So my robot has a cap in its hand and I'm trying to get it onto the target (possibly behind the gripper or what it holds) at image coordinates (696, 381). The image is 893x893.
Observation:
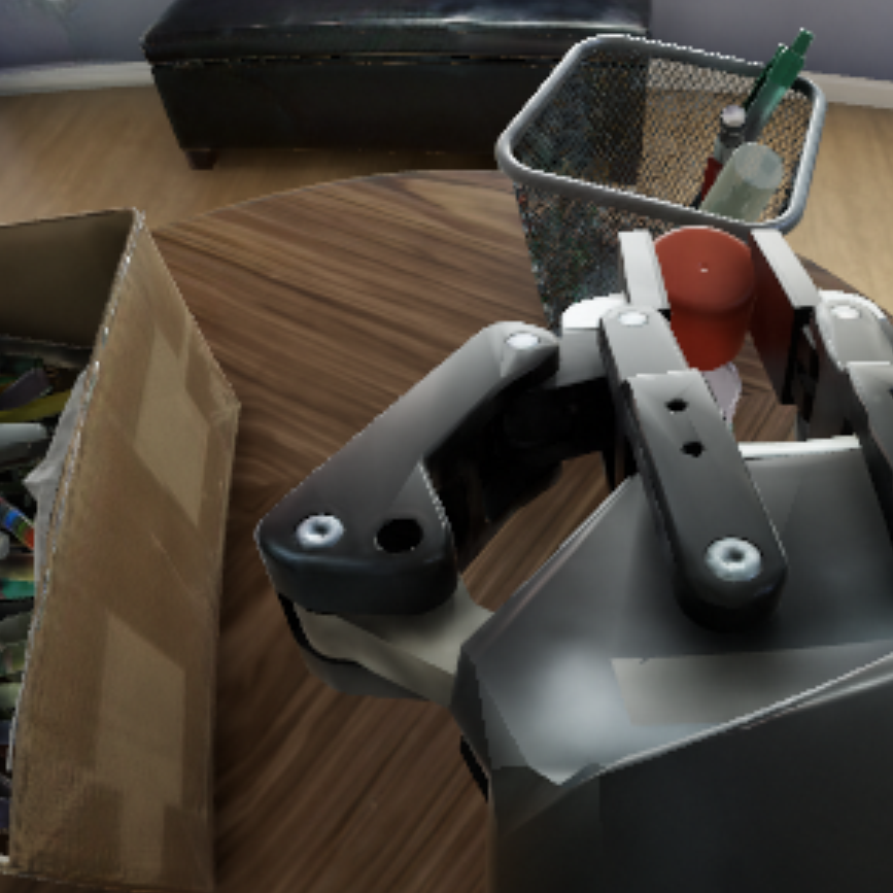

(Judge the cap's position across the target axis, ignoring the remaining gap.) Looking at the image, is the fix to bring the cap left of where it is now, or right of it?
The fix is to bring it right.
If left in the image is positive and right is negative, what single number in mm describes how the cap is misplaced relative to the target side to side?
+4 mm
